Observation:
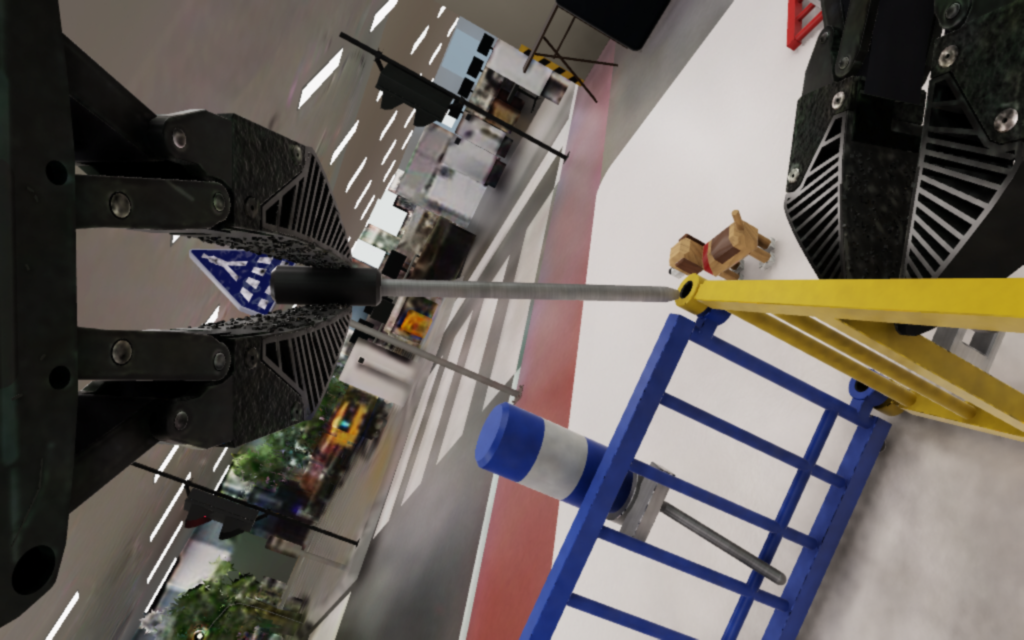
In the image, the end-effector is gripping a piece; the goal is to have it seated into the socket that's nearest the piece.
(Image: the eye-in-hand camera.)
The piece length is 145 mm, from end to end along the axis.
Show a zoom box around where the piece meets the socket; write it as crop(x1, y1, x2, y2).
crop(570, 210, 700, 340)
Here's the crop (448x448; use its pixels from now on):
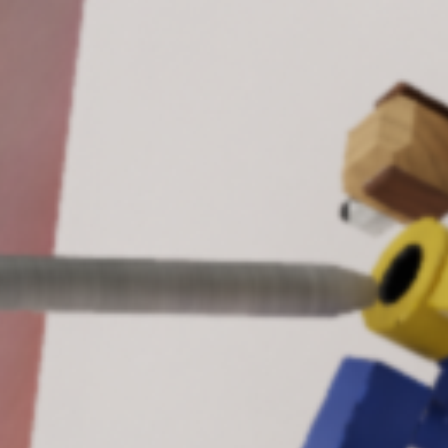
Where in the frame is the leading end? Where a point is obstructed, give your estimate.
(371, 292)
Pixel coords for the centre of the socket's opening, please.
(400, 274)
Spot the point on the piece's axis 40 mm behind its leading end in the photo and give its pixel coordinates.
(23, 283)
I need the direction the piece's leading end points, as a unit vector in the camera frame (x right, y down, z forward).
[0.98, 0.01, 0.20]
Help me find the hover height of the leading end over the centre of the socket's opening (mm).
2 mm
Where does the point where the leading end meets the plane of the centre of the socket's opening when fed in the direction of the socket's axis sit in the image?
(388, 300)
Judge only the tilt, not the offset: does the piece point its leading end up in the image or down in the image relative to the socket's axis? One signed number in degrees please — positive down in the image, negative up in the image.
-24
